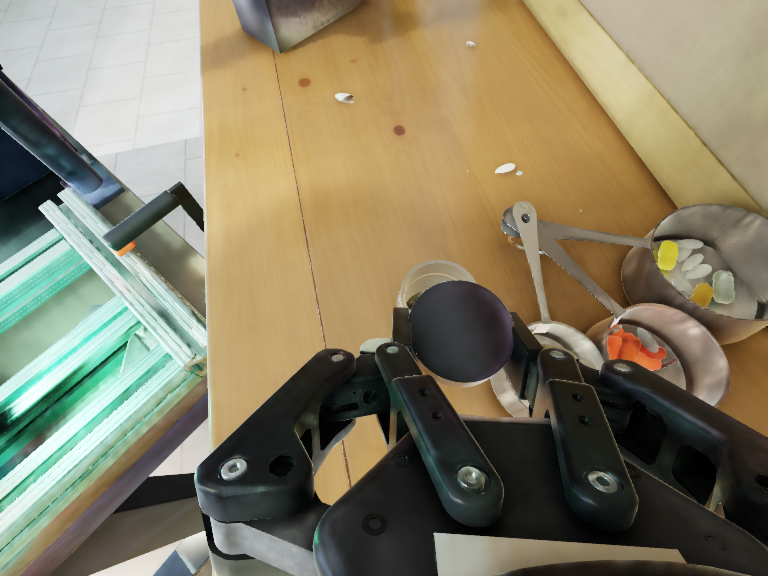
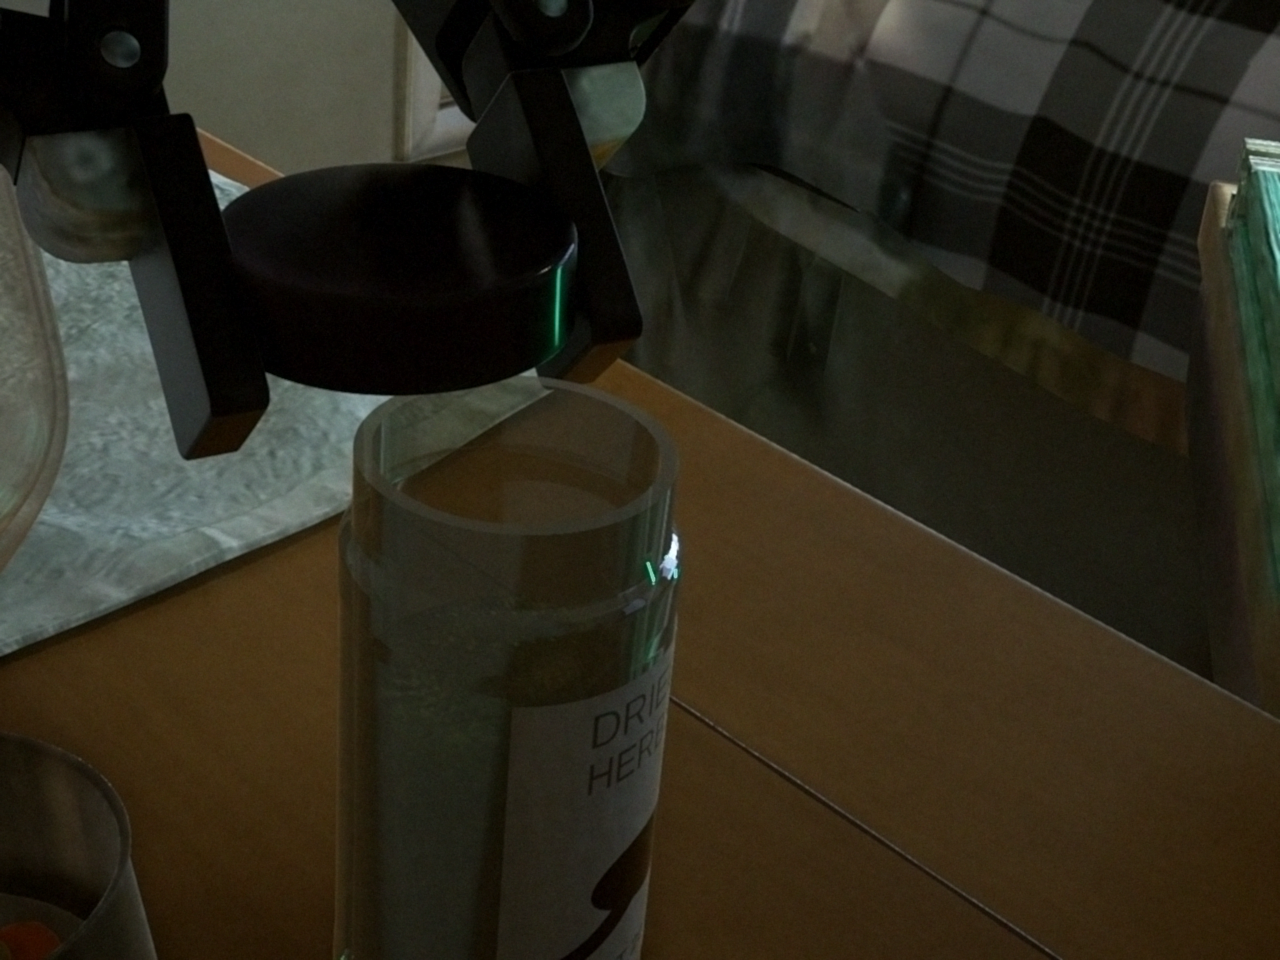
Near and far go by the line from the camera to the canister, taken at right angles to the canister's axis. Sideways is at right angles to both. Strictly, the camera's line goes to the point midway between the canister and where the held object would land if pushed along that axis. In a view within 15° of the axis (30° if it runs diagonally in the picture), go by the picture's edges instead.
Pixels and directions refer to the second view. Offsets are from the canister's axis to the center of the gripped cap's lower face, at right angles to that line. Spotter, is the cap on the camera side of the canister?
No
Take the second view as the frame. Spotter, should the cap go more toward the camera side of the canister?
Yes
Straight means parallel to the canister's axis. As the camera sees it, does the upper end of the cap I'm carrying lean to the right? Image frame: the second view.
No
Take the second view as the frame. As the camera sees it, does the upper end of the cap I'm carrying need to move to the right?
Yes
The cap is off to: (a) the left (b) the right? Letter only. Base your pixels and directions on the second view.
a
